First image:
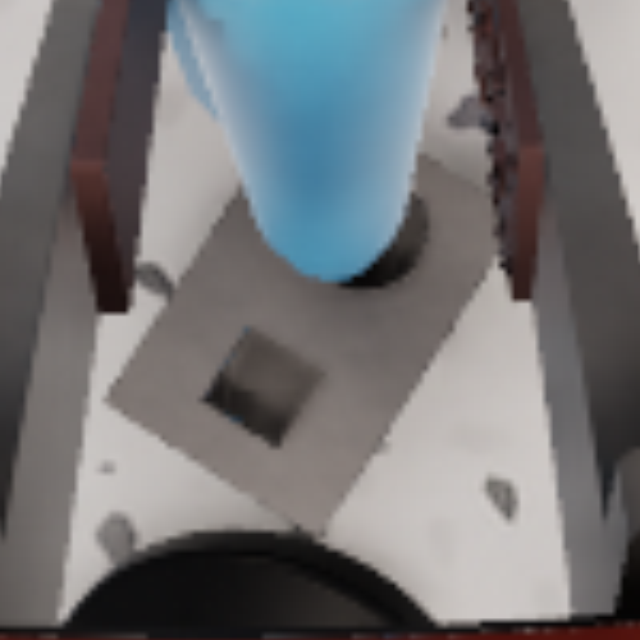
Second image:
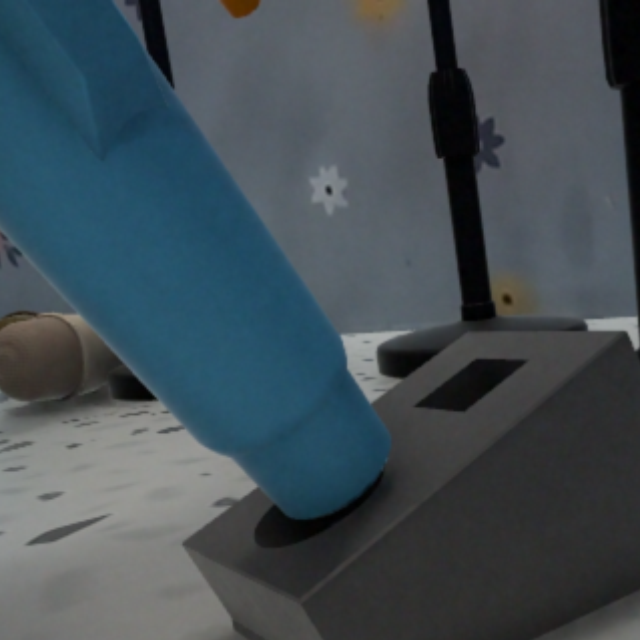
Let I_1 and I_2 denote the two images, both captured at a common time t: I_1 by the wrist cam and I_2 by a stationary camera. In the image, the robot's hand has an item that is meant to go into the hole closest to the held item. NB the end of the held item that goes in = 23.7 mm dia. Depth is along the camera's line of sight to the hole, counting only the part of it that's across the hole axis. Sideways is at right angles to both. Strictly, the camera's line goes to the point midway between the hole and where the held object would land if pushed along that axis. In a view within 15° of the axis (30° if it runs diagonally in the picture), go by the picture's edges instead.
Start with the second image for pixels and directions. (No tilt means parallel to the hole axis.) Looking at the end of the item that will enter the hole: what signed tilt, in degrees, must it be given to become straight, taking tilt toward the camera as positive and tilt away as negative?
9°
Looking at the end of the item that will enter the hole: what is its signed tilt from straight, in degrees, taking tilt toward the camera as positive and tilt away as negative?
-9°
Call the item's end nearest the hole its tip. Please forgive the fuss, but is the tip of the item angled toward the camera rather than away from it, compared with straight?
No
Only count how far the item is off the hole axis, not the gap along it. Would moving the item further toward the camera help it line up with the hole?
No
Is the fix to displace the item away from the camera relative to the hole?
Yes
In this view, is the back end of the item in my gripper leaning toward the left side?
Yes
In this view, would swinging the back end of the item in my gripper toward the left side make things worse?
Yes
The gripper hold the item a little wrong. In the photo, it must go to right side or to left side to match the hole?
Left side
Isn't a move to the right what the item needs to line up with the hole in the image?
No
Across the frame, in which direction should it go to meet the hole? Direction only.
left
